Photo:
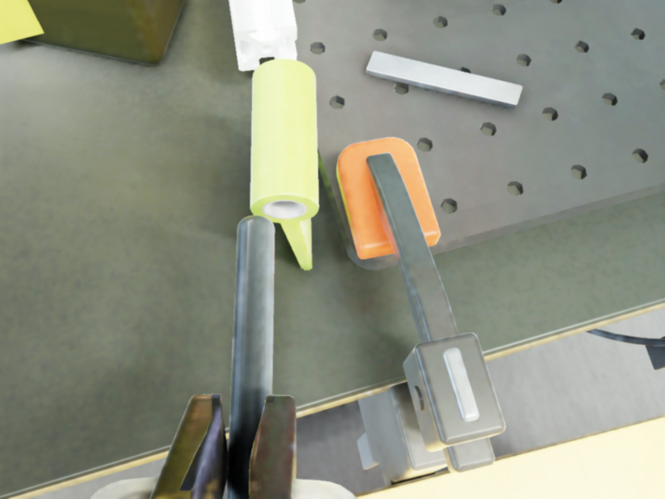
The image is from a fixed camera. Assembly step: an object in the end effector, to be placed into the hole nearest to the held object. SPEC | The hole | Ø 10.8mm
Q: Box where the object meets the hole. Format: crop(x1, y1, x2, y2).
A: crop(180, 120, 370, 310)
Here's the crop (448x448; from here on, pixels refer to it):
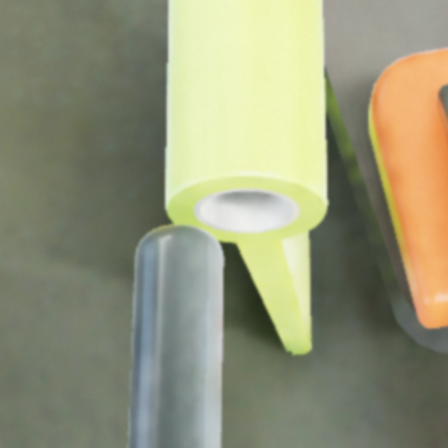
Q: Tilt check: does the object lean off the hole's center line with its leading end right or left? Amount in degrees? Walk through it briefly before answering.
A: Leading end at (180, 234)
20 mm back along its center line: (175, 399)
If it were straight, that would be at (178, 401)
The difference has a component of 2.4 px left
At about 9.17 px/mm, that's 2.4 / 9.17 = 0.3 mm
Its rear end leans asin(0.3 / 20) = 1° that way, so its leading end points right
Final answer: right, 1°
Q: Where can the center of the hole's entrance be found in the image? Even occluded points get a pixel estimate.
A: (246, 211)
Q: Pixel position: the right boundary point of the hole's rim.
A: (293, 211)
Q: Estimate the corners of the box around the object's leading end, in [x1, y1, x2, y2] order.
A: [140, 216, 220, 251]
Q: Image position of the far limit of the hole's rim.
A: (245, 230)
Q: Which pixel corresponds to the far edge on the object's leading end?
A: (181, 251)
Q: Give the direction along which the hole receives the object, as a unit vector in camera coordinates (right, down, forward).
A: [-0.03, -0.93, 0.36]
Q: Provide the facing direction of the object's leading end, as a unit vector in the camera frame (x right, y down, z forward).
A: [-0.02, -0.92, 0.39]
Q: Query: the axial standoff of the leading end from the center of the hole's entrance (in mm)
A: 2.8 mm
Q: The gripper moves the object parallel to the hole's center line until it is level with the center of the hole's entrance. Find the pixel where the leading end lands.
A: (180, 212)
